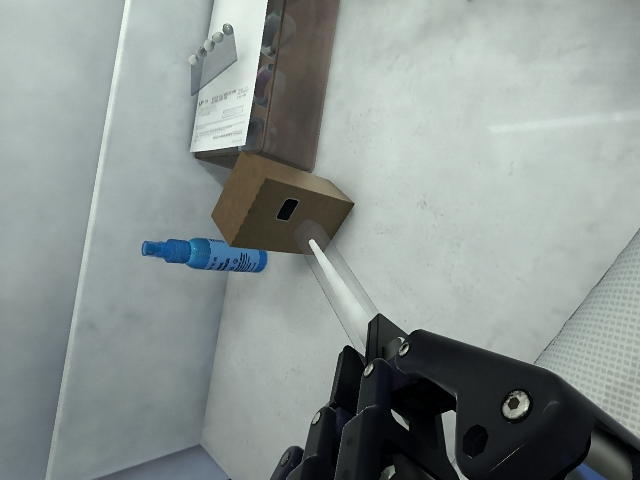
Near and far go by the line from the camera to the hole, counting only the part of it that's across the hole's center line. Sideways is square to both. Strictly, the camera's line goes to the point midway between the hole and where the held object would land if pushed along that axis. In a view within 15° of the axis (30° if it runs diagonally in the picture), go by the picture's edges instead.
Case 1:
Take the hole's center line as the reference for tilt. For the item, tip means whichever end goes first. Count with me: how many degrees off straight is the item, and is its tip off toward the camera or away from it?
9 degrees, away from the camera.
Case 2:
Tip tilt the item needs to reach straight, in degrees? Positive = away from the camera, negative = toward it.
-9°
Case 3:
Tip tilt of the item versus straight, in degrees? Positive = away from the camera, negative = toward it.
+9°
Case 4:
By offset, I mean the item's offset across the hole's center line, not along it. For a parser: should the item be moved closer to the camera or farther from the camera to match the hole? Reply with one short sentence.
It should be moved farther from the camera.
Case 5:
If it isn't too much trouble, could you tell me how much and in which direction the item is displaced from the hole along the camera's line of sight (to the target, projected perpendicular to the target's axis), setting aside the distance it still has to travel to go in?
9.5 mm toward the camera
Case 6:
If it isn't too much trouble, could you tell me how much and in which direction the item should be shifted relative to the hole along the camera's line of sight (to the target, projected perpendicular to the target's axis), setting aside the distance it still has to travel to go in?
9.5 mm away from the camera
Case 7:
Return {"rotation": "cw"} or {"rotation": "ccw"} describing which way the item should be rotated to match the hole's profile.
{"rotation": "ccw"}
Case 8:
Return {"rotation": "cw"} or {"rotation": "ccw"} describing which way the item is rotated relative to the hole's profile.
{"rotation": "cw"}
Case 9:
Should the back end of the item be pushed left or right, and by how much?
Right, 6°
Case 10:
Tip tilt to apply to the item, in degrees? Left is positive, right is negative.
+6°
